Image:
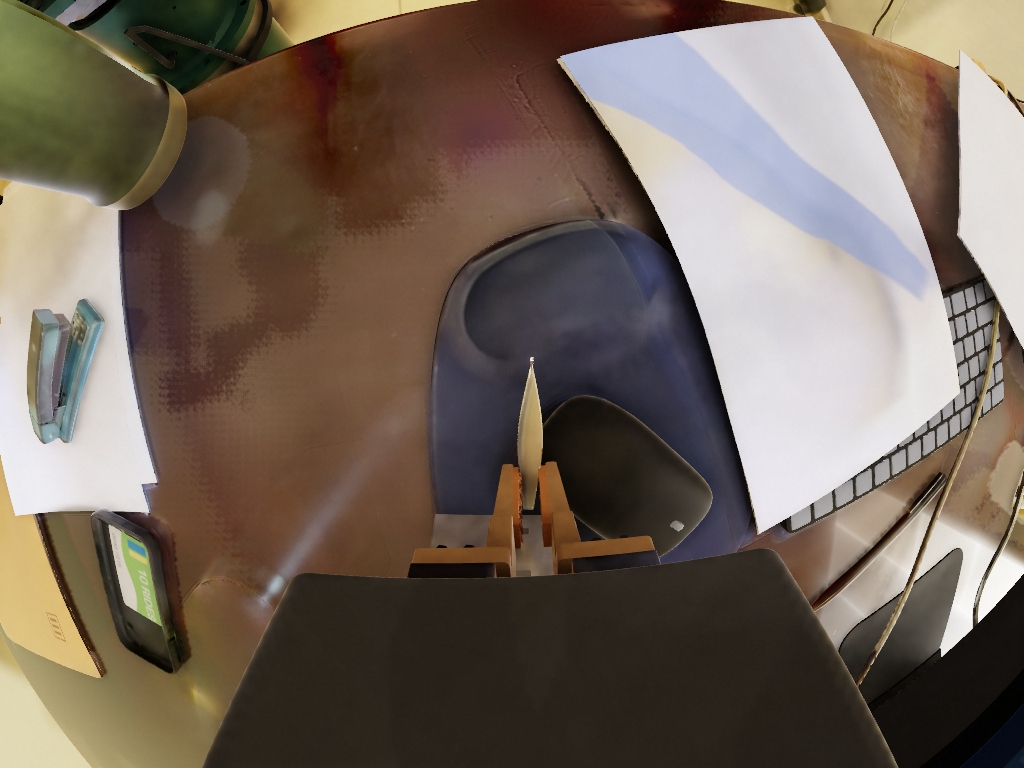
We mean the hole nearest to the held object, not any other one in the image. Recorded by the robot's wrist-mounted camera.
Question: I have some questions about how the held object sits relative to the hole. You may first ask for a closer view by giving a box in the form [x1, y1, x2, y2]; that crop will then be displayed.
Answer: [470, 460, 590, 580]
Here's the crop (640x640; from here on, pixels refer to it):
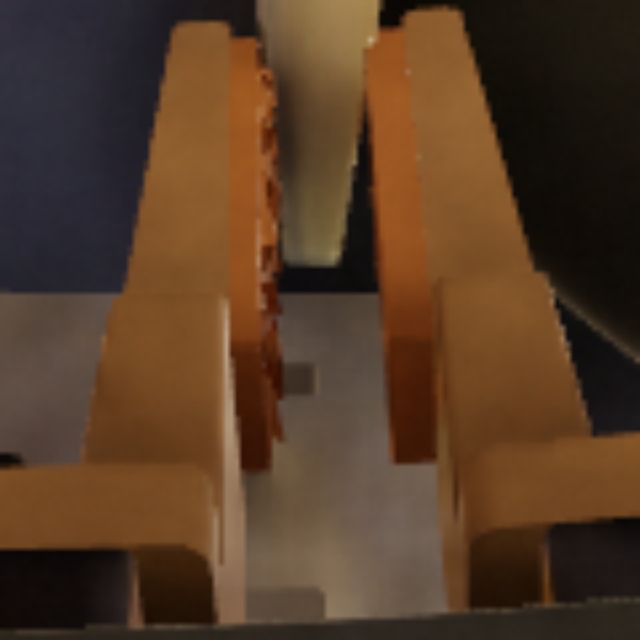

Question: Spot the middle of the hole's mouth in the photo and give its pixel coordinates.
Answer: [267, 380]

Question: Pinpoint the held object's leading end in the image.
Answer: [311, 258]

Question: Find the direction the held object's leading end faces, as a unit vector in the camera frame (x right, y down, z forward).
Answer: [0.00, 0.89, 0.45]

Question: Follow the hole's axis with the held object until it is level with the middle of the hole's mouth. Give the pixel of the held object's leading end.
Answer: [308, 360]

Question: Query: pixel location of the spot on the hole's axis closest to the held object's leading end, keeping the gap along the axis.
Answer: [267, 277]

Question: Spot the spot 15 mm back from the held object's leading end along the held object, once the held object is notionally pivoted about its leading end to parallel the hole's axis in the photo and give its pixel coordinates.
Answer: [314, 132]

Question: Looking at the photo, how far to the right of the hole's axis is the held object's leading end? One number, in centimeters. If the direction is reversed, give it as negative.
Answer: +0.3

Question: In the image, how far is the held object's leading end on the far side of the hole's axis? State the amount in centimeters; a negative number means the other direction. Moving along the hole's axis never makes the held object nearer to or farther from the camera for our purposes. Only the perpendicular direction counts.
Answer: +0.2

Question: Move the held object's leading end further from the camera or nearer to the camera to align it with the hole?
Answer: Nearer

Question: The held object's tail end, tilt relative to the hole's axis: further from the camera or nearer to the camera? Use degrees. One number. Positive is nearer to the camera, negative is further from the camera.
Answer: -8

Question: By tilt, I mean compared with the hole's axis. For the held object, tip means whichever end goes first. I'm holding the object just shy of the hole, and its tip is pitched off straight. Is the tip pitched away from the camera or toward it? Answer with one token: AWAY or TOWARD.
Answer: TOWARD
